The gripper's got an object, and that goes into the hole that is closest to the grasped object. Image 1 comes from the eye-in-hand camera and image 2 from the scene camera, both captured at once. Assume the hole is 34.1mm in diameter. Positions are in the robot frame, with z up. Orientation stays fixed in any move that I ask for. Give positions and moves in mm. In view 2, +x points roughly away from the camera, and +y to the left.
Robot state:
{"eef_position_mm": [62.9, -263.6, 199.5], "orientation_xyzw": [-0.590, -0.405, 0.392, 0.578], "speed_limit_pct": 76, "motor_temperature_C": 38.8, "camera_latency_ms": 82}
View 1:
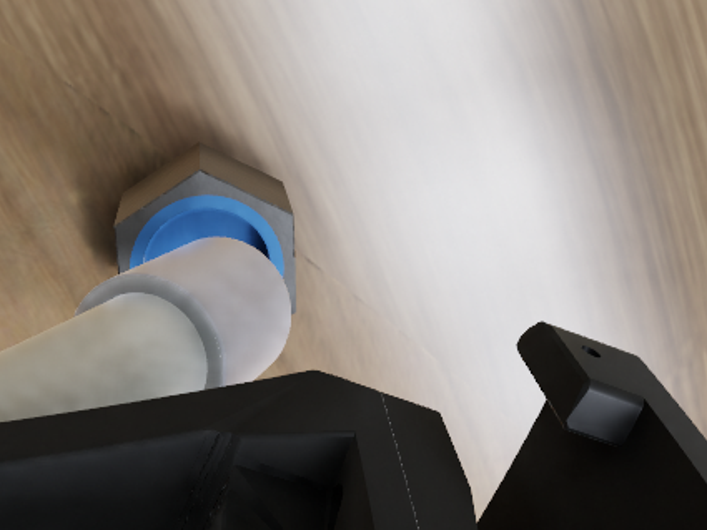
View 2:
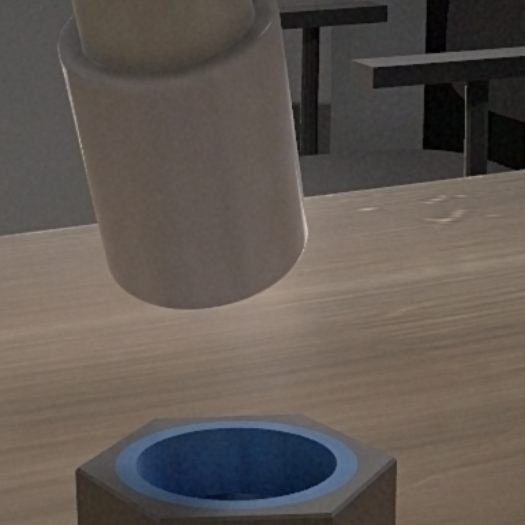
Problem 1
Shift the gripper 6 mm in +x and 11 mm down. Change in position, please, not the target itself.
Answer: [6.0, 0.0, -11.0]

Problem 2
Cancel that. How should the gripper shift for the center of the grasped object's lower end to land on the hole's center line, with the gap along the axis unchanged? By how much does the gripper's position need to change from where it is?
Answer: [-3.7, -4.1, 0.0]
